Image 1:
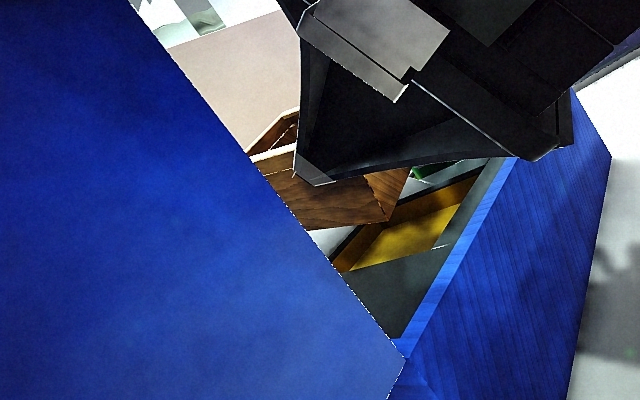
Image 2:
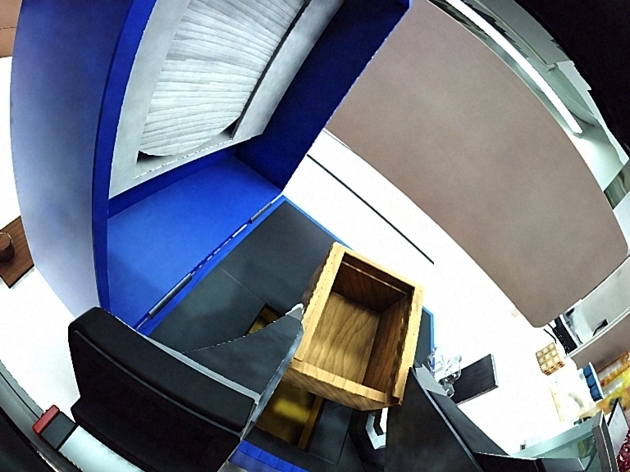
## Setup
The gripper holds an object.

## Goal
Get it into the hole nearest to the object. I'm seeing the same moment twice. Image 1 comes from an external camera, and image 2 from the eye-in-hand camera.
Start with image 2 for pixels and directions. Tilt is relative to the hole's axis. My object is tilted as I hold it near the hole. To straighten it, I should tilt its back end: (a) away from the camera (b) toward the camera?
a
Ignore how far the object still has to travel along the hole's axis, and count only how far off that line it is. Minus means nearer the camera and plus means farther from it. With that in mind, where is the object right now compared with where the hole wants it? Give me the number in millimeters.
+23.2 mm
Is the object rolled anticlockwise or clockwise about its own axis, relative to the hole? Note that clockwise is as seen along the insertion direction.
Anticlockwise
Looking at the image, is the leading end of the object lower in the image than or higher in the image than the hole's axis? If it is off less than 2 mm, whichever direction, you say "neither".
neither
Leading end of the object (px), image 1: [346, 191]
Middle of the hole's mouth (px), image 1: [392, 225]
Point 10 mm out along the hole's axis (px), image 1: [377, 202]
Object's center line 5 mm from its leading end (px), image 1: [341, 182]
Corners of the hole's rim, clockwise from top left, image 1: [370, 211], [485, 164], [430, 249], [306, 281]
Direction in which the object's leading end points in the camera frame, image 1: [0.47, 0.77, 0.43]
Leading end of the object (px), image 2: [334, 342]
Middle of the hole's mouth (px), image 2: [284, 374]
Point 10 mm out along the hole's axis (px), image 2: [294, 368]
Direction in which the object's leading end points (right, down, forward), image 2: [-0.31, 0.57, 0.76]
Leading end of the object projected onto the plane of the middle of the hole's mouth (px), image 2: [316, 354]
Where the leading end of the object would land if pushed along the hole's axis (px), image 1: [368, 223]
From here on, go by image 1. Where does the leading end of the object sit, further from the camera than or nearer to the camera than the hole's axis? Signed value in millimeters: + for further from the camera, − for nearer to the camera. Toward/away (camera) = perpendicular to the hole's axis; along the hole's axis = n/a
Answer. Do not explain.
22.1
